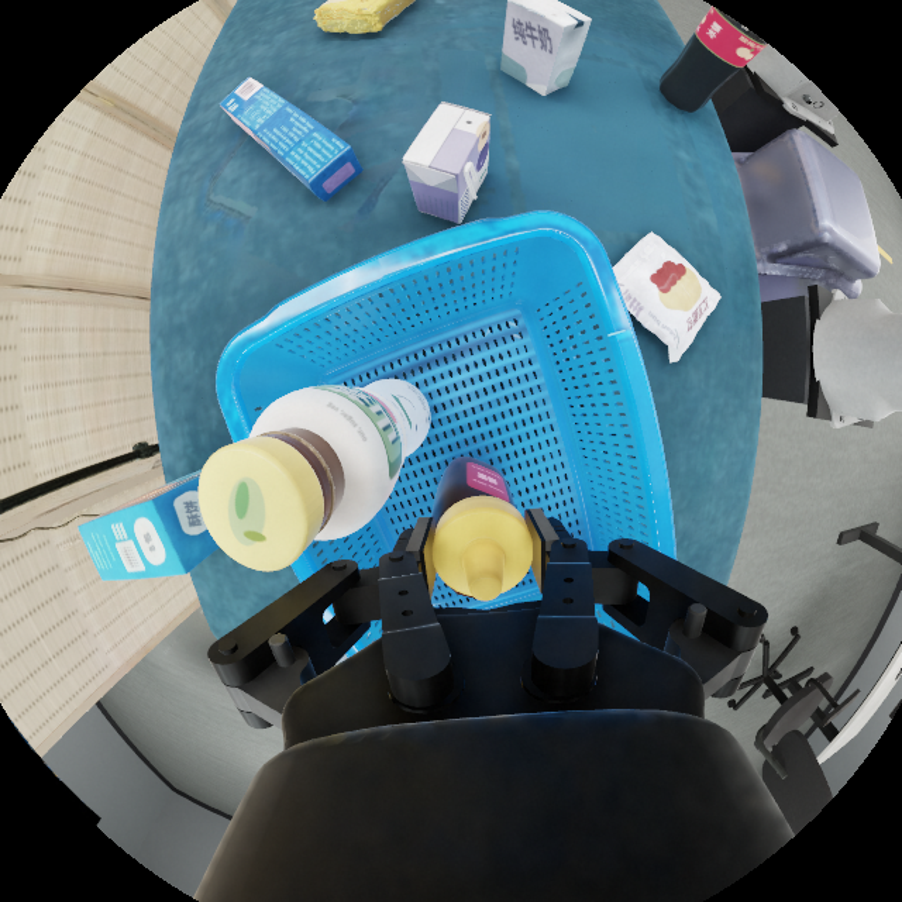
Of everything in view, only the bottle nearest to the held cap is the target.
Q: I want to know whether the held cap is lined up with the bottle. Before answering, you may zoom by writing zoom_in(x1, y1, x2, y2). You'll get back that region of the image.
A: zoom_in(390, 320, 680, 610)
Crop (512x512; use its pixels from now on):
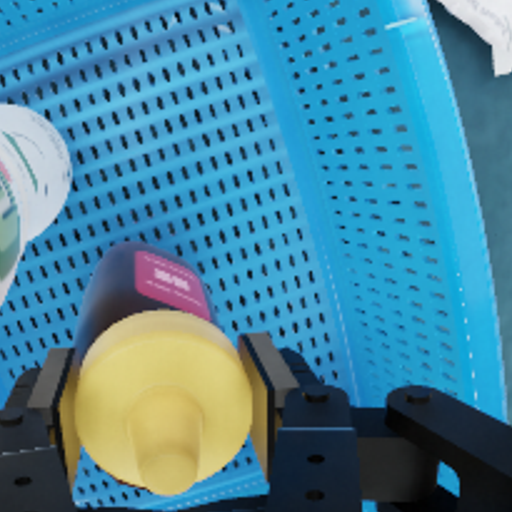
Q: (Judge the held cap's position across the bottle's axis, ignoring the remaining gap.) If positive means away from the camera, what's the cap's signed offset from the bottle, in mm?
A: -24.7 mm
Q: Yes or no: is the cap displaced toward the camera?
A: Yes
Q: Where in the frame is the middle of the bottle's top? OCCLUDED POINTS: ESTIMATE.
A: (152, 442)
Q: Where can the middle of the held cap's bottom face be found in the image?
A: (161, 387)
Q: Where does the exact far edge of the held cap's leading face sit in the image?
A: (165, 456)
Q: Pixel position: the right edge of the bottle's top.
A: (214, 437)
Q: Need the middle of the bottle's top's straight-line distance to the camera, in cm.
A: 18.2 cm
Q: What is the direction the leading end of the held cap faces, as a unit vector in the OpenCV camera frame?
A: [0.04, -0.20, 0.98]
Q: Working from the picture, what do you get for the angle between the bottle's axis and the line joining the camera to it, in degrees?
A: 32°
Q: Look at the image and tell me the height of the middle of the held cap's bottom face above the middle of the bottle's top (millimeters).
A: 14.1 mm
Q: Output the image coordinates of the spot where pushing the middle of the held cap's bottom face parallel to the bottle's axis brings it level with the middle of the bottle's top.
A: (159, 363)
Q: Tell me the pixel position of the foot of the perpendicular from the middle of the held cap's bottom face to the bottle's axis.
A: (153, 469)
